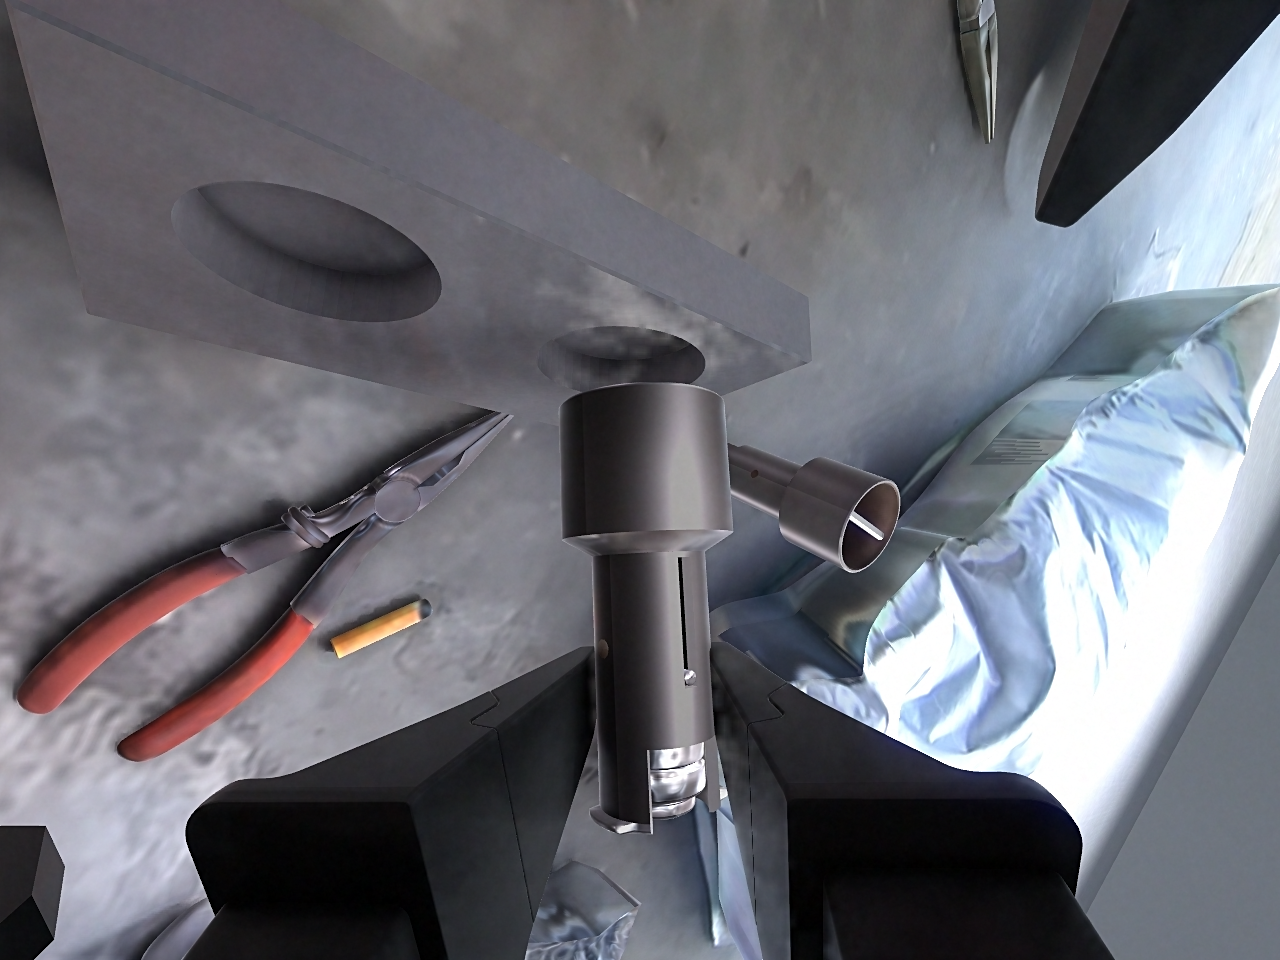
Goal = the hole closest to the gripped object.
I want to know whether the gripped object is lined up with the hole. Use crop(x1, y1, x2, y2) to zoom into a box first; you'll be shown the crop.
crop(240, 200, 1000, 960)
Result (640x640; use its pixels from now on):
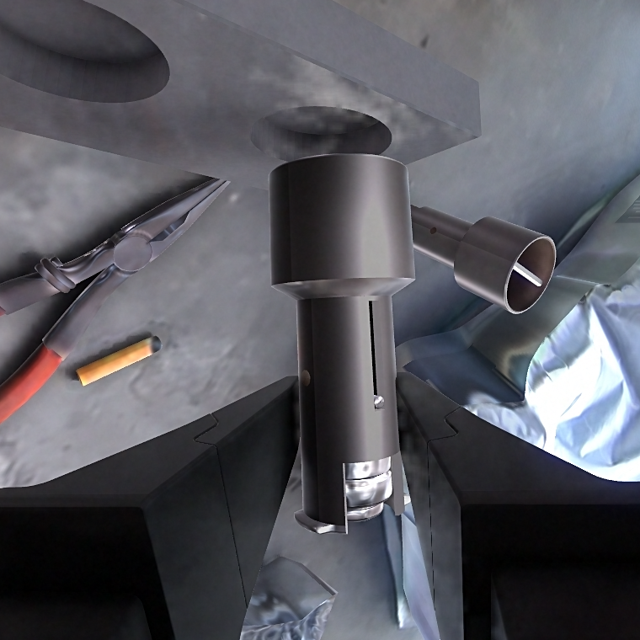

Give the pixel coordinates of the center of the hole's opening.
[320, 140]

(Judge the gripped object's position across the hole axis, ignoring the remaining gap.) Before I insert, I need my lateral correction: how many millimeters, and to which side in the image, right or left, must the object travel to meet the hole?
5.0 mm, left

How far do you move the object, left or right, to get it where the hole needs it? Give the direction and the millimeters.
5.0 mm left

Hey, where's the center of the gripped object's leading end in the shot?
[337, 175]

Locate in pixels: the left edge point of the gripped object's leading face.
[268, 177]

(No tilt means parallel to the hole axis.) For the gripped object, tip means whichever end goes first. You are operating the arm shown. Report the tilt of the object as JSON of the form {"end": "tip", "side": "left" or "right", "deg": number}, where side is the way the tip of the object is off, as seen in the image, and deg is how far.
{"end": "tip", "side": "left", "deg": 4}

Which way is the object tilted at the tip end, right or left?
Left

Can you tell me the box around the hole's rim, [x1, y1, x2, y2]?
[249, 106, 391, 165]

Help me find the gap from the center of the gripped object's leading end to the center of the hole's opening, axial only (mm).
10.5 mm

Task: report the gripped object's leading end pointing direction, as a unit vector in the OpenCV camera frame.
[-0.05, -0.99, 0.16]

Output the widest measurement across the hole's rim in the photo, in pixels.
142 px

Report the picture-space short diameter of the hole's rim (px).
59 px

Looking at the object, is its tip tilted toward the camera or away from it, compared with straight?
toward

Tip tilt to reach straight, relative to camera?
4° away from the camera.

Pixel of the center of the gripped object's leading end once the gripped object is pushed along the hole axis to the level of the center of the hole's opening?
[338, 140]

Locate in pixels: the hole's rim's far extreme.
[321, 165]
